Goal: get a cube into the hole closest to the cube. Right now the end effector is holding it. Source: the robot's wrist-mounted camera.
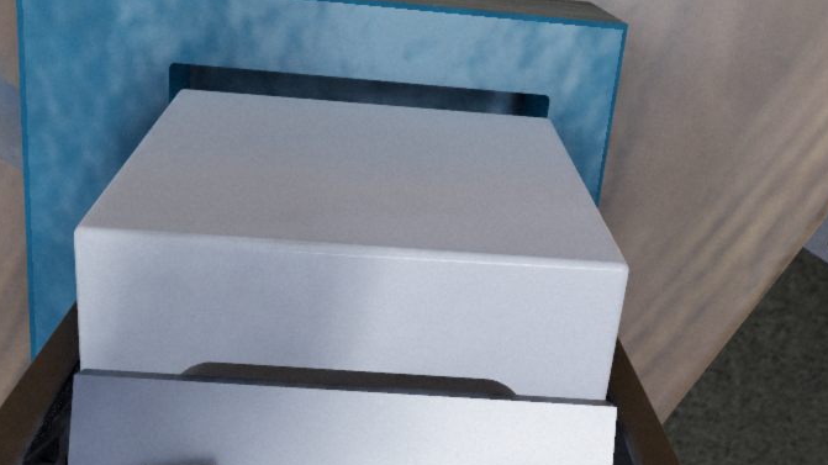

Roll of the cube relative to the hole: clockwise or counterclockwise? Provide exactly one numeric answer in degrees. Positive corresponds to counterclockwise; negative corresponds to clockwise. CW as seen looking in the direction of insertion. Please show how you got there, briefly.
Across its leading end, its midline runs from (180, 259) to (527, 282)
Matched to the hole, that would run from (180, 257) to (527, 283)
So it's rolled about 1° counterclockwise
So: 1

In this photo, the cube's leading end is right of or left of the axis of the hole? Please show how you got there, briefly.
Leading end at (356, 270), hole at (350, 256)
Gap along the axis ≈ 8.8 mm
Pushed straight in, it lands at (356, 253)
Its miss has a component of 6.1 px right
Scale that way ≈ 5.12 px/mm
Offset = 6.1 / 5.12 = 1.2 mm
So: Right

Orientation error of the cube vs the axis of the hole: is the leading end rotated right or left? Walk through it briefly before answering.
Leading end at (356, 270)
30 mm back along its center line: (351, 347)
If it were straight, that would be at (357, 341)
The difference has a component of 6.0 px left
At about 6.25 px/mm, that's 6.0 / 6.25 = 1.0 mm
Its tail end leans asin(1.0 / 30) = 2° that way, so its leading end points right
So: Right

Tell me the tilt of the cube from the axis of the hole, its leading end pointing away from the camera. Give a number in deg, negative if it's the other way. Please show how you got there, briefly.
If it were straight, the cube would be seen about 22° from end-on
It's seen about 24° from end-on
Its tail end leans 24 - 22 = 2° farther from the camera, so its leading end points closer to the camera
So: -2

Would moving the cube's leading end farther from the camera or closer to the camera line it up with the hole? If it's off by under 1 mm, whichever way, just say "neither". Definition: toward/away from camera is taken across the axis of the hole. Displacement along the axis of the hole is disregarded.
neither

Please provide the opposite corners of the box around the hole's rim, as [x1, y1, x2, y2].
[165, 62, 550, 420]

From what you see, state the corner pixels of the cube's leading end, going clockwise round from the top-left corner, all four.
(179, 87), (550, 117), (507, 427), (181, 409)

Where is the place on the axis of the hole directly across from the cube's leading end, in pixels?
(350, 273)
